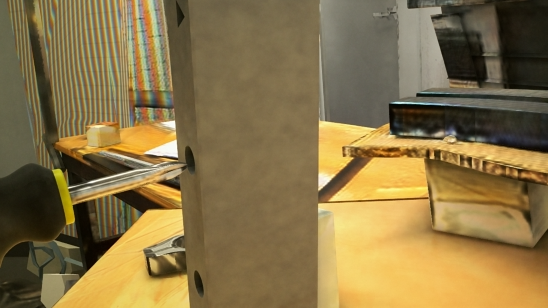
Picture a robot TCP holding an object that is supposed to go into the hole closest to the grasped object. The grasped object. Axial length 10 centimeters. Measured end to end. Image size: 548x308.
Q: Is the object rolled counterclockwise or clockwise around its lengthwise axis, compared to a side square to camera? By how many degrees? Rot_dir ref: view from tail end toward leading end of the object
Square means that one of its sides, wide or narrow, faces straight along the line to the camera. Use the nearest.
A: clockwise, 25°
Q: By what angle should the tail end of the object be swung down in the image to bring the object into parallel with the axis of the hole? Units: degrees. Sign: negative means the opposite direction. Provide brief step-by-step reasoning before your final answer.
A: Leading end at (186, 165)
50 mm back along its center line: (22, 208)
If it were straight, that would be at (20, 196)
The difference has a component of 11.9 px down in the image
At about 3.48 px/mm, that's 11.9 / 3.48 = 3.4 mm
Its tail end leans asin(3.4 / 50) = 4° that way, so its leading end points up in the image
Answer: -4
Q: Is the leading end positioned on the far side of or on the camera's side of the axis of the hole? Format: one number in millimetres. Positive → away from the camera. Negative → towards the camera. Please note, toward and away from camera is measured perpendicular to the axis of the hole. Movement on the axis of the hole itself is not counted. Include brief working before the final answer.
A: Leading end at (186, 165), hole at (189, 160)
Gap along the axis ≈ 2.6 mm
Pushed straight in, it lands at (194, 163)
Its miss has a component of 3.9 px towards the camera
Scale that way ≈ 0.89 px/mm
Offset = 3.9 / 0.89 = 4.4 mm
Answer: -4.4
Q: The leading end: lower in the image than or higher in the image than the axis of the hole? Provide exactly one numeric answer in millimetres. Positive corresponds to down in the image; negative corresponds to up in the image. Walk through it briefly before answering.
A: Leading end at (186, 165), hole at (189, 160)
Gap along the axis ≈ 2.6 mm
Pushed straight in, it lands at (194, 163)
Its miss has a component of 4.0 px down in the image
Scale that way ≈ 3.08 px/mm
Offset = 4.0 / 3.08 = 1.3 mm
Answer: 1.3
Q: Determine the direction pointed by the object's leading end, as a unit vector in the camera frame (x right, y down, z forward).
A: [0.89, -0.24, 0.39]
